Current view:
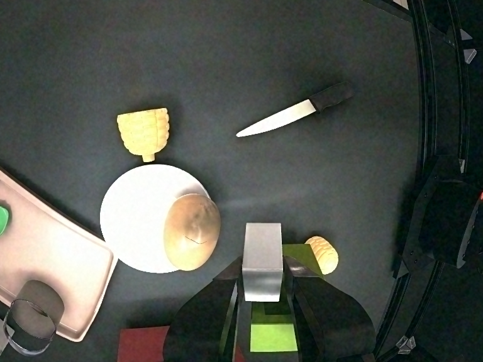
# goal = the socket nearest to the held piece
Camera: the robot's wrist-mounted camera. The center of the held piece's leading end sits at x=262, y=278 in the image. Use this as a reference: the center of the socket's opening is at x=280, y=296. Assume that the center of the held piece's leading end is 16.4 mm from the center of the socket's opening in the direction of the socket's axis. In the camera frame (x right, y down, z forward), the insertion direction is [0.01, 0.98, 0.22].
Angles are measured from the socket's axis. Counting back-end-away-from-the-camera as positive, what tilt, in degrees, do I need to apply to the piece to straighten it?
22.4 degrees
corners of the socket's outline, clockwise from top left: x=262, y=281, x=294, y=281, x=301, y=313, x=264, y=314
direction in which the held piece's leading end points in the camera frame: [0.06, 0.82, 0.57]
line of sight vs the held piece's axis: 31.5 degrees
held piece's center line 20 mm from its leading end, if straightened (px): x=263, y=253
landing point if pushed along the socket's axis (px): x=261, y=297
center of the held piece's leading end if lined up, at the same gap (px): x=282, y=278
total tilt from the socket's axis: 22.4 degrees
